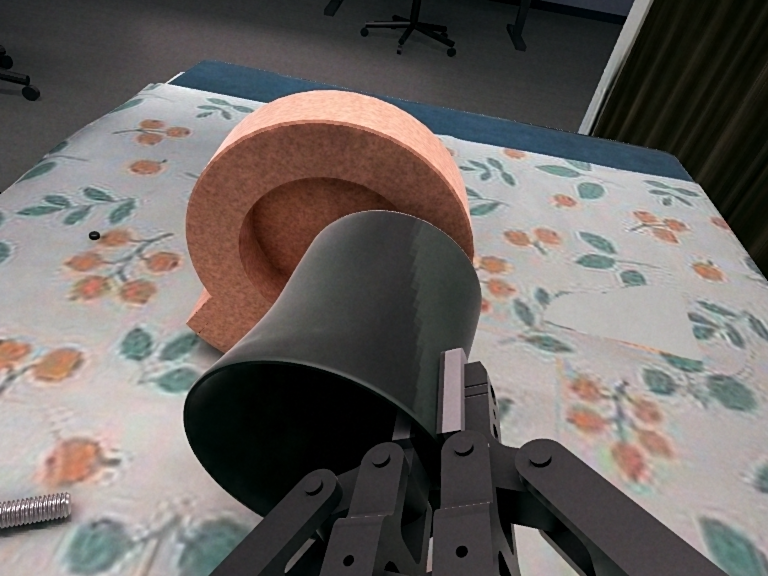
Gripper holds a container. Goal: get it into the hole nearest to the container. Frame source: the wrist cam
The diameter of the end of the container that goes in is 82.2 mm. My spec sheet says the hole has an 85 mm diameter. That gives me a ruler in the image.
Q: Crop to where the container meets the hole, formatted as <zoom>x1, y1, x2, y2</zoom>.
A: <zoom>180, 10, 650, 480</zoom>
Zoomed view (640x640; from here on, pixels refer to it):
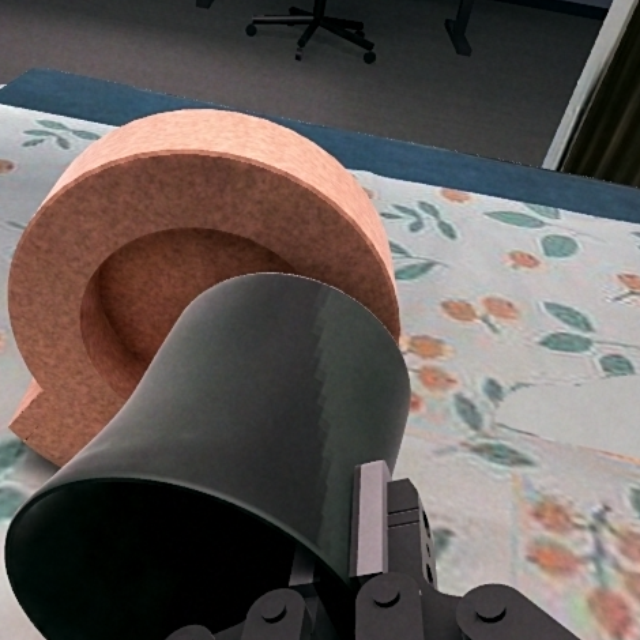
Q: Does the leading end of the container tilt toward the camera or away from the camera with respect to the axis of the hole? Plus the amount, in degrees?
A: Away, 1.0°
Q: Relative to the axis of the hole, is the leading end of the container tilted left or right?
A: Right
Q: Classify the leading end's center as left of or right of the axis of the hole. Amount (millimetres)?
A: Right, 30.0 mm
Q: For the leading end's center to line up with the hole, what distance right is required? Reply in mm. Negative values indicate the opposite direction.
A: -30.0
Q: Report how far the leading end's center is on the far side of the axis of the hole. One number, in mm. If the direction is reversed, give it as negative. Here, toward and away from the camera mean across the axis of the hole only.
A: +1.7
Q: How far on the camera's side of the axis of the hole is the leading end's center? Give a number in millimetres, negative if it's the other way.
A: -1.7
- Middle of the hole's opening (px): (203, 339)
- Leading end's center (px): (286, 381)
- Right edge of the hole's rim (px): (325, 357)
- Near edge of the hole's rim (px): (214, 229)
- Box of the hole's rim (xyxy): [79, 228, 326, 429]
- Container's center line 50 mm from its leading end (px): (242, 484)
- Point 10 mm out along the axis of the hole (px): (199, 357)
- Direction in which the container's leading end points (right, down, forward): [0.26, -0.57, 0.78]
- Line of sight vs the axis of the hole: 37.0°
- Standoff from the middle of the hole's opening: 13.9 mm
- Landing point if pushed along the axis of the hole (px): (288, 356)
